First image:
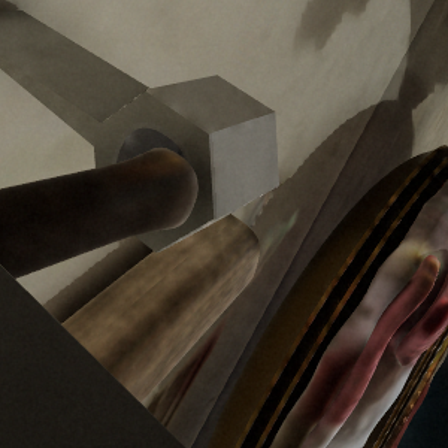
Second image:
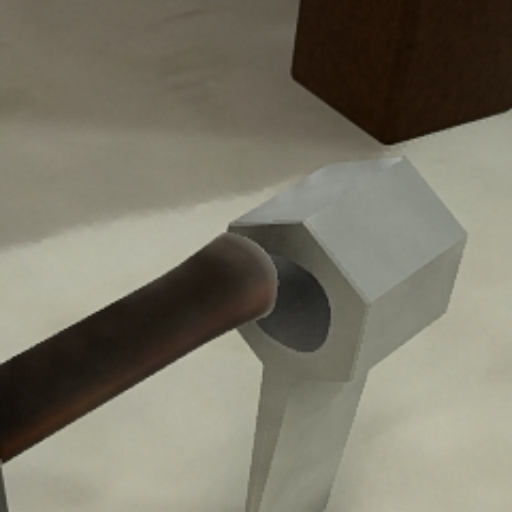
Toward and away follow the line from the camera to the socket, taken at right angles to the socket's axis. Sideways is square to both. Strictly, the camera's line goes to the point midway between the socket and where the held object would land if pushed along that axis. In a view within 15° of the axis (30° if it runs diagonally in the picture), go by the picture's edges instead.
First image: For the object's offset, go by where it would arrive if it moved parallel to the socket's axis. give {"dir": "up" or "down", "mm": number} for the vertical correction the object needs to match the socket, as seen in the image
{"dir": "up", "mm": 3.0}
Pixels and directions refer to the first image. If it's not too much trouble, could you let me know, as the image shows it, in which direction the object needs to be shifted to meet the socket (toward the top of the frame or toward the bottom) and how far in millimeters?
Toward the top of the frame, 3.0 mm
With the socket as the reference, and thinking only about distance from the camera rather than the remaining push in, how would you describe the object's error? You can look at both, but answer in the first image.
Closer to the camera than the target
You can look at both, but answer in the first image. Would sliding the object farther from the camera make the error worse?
No
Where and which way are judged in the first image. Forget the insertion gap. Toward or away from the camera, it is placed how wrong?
Too much toward the camera
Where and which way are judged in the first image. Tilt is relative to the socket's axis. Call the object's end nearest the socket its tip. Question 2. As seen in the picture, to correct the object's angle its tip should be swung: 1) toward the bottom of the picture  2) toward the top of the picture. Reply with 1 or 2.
2
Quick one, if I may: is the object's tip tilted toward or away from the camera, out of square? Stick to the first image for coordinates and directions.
Away
